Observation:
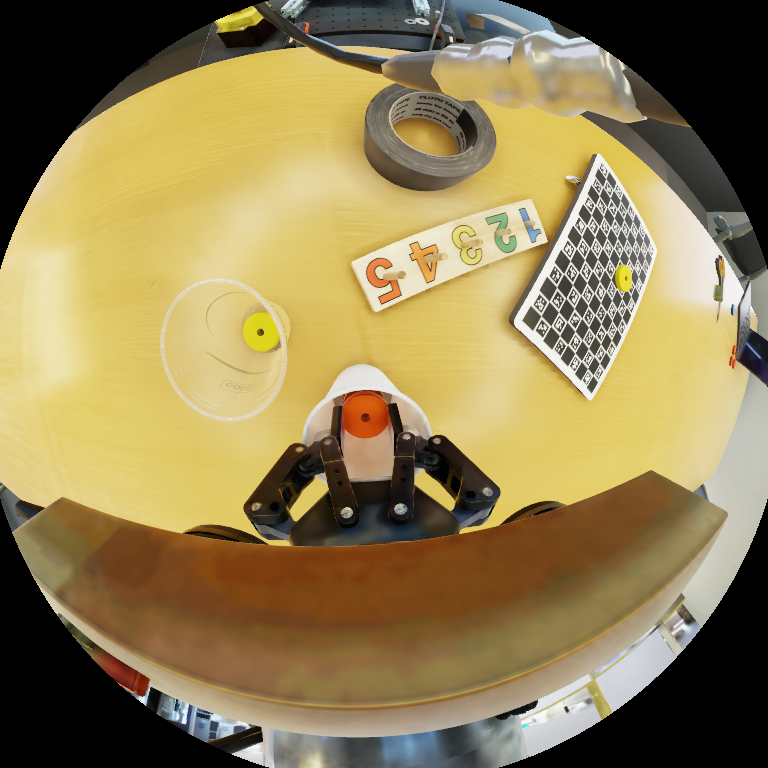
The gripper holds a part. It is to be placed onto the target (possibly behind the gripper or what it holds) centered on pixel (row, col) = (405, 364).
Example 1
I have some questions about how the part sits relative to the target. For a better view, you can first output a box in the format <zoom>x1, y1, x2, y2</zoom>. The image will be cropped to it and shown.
<zoom>320, 350, 420, 450</zoom>
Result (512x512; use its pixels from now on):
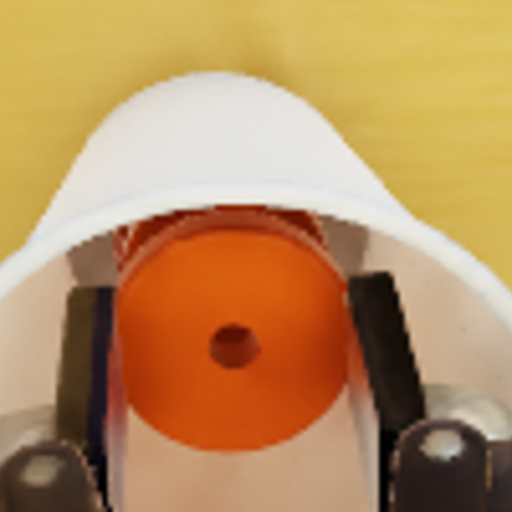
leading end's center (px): (230, 322)
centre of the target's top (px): (227, 284)
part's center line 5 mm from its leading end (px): (232, 335)
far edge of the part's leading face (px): (242, 428)
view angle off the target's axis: 23 degrees
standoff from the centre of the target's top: 31.0 mm
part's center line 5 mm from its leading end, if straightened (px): (231, 336)
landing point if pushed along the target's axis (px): (221, 248)
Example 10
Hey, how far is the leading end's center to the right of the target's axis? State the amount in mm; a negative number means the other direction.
-0.3
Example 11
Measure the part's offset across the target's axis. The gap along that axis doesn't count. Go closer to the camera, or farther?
Farther.
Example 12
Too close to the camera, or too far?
Too close.
